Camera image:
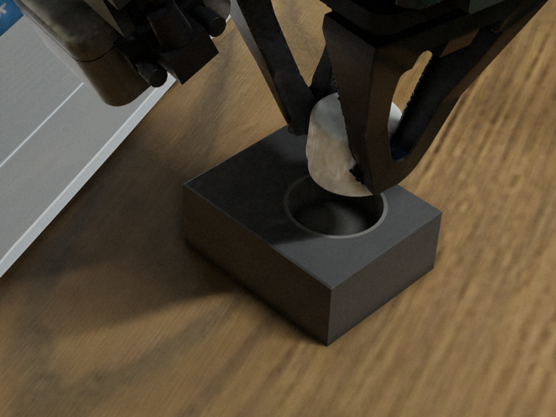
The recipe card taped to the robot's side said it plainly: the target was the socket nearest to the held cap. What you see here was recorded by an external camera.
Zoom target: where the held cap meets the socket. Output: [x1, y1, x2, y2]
[240, 110, 470, 340]
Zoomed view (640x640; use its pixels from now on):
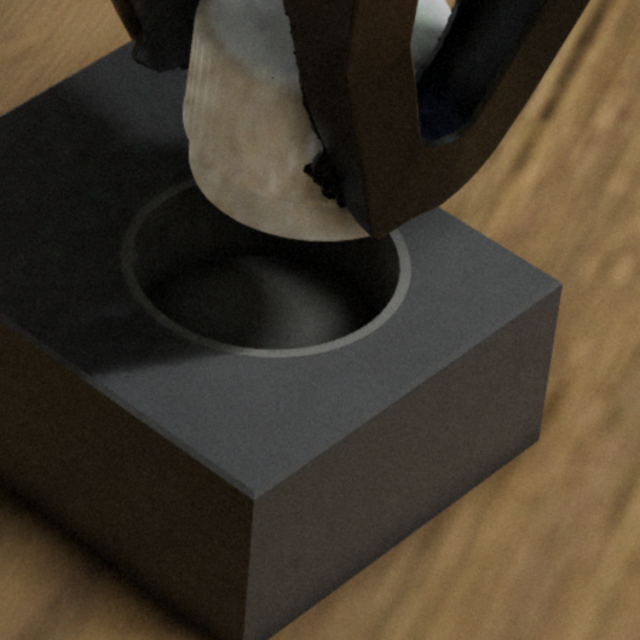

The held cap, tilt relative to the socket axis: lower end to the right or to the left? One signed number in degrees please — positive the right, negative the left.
0

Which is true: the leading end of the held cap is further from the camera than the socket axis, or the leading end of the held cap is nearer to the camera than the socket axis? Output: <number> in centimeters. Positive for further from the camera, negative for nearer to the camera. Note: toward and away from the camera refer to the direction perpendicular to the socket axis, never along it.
0.31

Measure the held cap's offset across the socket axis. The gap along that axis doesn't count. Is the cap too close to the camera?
No.

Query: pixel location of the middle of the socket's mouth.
(265, 259)

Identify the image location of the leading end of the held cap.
(313, 163)

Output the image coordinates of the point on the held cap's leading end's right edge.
(439, 173)

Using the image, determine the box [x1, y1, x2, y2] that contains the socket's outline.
[131, 175, 399, 349]

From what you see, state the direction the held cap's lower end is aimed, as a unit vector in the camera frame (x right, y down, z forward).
[-0.03, 0.76, 0.64]

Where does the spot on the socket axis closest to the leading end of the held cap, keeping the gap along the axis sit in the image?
(272, 177)

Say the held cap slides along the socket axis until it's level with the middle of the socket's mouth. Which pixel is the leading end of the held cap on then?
(306, 246)
